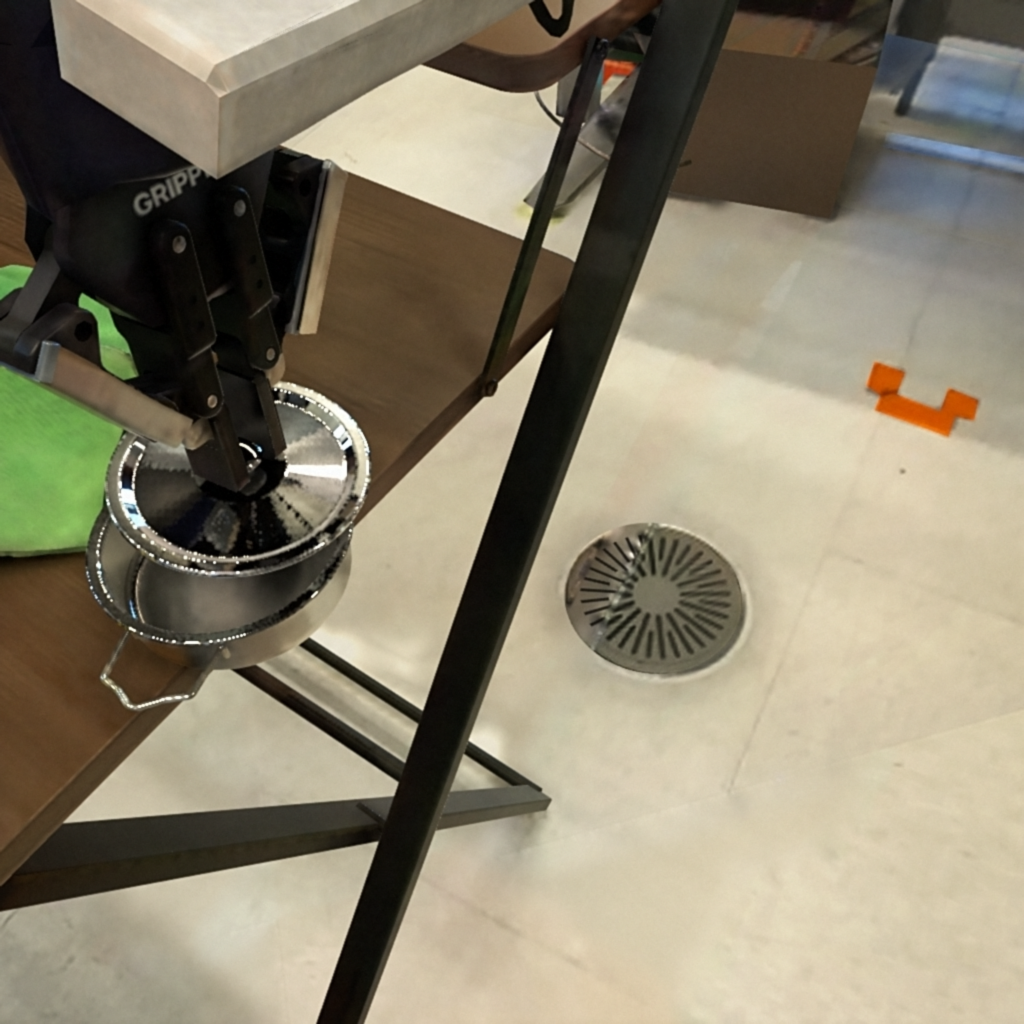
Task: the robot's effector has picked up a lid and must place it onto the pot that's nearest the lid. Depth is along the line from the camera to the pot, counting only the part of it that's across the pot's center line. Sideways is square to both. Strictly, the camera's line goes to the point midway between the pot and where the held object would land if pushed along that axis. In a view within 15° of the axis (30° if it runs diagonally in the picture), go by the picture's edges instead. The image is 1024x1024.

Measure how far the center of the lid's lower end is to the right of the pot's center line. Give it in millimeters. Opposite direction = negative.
14.8
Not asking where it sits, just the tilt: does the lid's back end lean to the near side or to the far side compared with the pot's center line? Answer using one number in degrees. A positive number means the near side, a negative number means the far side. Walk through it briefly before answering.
If it were straight, the lid would be seen about 44° from end-on
It's seen about 41° from end-on
Its back end leans 44 - 41 = 3° to the near side, so its leading end points to the far side
Final answer: 3
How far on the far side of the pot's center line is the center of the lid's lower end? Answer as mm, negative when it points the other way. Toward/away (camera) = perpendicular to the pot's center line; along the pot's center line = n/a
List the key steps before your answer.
Leading end at (242, 474), pot at (221, 528)
Gap along the axis ≈ 5.2 mm
Pushed straight on, it lands at (245, 482)
Its miss has a component of 34.4 px to the far side
Scale that way ≈ 1.95 px/mm
Offset = 34.4 / 1.95 = 17.6 mm
Final answer: 17.6
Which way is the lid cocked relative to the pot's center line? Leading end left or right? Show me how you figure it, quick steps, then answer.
Leading end at (242, 474)
10 mm back along its center line: (238, 456)
If it were straight, that would be at (235, 456)
The difference has a component of 2.6 px right
At about 2.73 px/mm, that's 2.6 / 2.73 = 1.0 mm
Its back end leans asin(1.0 / 10) = 6° that way, so its leading end points left
Final answer: Left
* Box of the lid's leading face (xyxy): [127, 396, 352, 563]
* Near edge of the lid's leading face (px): (276, 556)
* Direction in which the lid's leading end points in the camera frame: [-0.08, 0.61, 0.78]
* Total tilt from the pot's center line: 6°
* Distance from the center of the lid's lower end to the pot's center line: 23.0 mm
